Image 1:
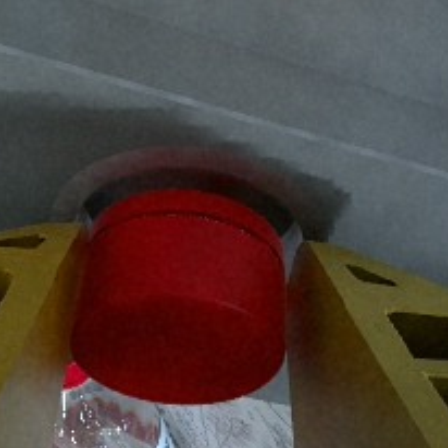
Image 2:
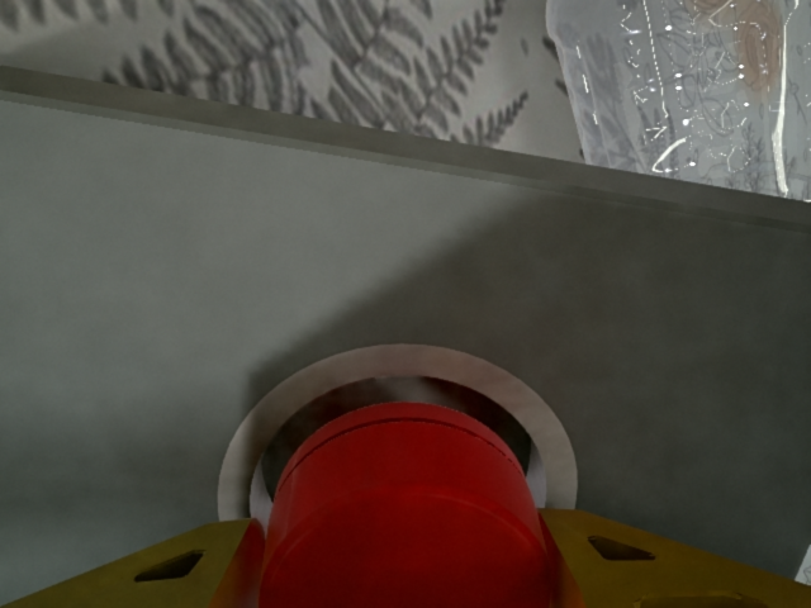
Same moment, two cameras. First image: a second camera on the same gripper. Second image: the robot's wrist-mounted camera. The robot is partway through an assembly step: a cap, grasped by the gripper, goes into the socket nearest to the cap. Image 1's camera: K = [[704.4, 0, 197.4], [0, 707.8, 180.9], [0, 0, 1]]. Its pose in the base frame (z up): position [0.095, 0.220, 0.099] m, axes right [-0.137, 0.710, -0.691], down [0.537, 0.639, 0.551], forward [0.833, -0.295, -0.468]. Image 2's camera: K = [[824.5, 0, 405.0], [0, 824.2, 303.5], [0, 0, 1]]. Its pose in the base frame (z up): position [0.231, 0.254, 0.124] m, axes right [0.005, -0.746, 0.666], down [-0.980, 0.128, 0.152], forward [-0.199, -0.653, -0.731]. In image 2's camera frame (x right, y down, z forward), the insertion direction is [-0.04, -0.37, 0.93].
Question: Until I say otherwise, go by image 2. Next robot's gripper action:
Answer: It's lined up and straight, so push it straight in.
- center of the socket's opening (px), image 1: (185, 249)
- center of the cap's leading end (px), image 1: (183, 256)
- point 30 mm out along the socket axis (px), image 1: (168, 447)
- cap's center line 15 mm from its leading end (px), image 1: (175, 345)
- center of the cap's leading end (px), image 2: (402, 514)
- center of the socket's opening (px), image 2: (400, 508)
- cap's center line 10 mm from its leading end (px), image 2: (406, 571)
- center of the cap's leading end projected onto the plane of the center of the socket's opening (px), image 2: (402, 507)
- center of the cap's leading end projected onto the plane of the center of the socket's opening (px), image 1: (184, 249)
